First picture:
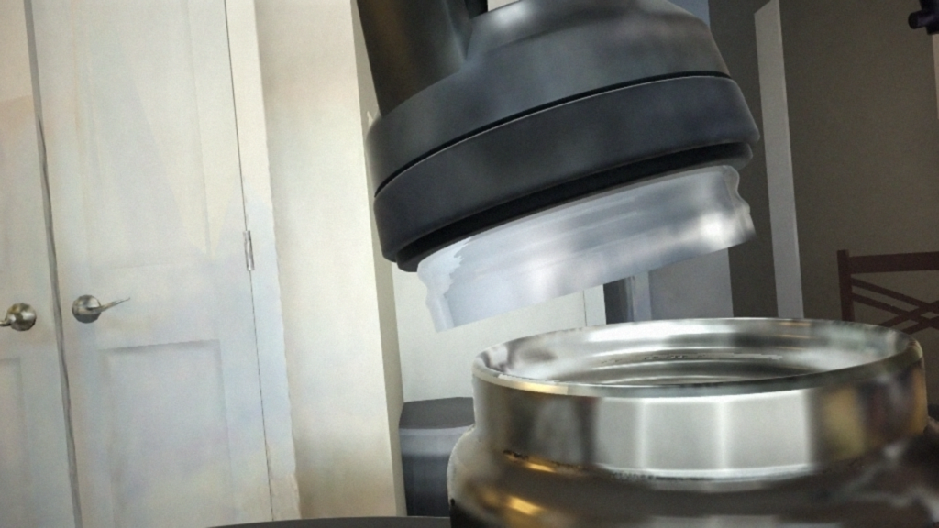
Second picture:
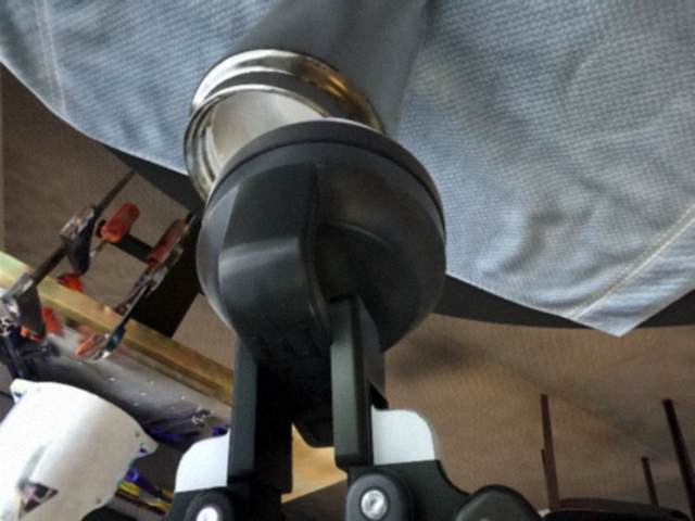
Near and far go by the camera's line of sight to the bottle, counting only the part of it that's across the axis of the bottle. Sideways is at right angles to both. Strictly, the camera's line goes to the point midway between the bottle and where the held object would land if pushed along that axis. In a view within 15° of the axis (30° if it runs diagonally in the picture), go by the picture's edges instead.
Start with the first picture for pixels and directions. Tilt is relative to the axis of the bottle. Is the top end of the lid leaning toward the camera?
No

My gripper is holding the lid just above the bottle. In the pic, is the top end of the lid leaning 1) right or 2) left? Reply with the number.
2

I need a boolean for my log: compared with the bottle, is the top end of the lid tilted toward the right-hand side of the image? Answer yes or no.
no

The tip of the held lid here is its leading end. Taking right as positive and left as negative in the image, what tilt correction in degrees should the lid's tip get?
-13°

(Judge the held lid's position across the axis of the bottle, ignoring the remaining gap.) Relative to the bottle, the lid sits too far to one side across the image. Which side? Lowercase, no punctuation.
left

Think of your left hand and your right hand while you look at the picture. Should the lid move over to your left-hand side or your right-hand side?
It should move over to the right-hand side.

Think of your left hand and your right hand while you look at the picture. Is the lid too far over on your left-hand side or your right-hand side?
It's too far over on the left-hand side.

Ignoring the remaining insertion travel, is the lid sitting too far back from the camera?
Yes.

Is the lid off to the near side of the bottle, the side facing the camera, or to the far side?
far

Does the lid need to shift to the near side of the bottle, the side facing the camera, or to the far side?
near
